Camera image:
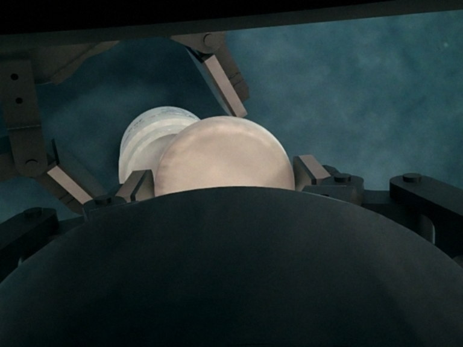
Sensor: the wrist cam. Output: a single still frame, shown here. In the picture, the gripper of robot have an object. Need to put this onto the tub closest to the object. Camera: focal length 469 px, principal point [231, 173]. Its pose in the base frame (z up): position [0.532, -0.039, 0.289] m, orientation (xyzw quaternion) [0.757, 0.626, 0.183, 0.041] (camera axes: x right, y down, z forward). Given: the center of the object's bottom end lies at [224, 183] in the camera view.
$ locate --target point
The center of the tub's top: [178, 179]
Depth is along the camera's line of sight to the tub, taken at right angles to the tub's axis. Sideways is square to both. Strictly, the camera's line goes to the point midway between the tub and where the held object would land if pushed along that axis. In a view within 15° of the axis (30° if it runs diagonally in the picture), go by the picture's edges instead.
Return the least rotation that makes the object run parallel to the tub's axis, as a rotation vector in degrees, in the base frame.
[-11, 2, 0]
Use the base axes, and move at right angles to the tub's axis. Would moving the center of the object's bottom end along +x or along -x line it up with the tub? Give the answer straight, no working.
-x
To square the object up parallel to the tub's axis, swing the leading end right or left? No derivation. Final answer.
Left
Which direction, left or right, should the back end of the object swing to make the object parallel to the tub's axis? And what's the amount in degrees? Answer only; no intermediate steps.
10 degrees right
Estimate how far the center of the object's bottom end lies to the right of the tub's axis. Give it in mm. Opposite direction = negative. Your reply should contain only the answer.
16.1
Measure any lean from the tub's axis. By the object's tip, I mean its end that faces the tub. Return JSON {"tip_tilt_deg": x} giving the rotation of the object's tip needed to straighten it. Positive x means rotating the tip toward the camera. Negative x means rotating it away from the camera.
{"tip_tilt_deg": 5}
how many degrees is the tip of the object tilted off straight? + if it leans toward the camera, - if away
-5°
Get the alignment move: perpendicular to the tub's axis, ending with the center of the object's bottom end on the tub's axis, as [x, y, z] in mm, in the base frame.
[-1.5, -17.2, 0.0]
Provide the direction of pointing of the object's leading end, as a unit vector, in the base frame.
[0.03, 0.18, -0.98]
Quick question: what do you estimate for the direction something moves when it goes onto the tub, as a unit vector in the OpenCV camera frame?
[-0.23, -0.29, 0.93]
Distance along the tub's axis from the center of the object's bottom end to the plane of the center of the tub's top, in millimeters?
12.0 mm
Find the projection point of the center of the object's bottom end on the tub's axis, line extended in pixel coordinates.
[182, 188]
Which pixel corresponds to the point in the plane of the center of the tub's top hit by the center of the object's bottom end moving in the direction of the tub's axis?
[218, 174]
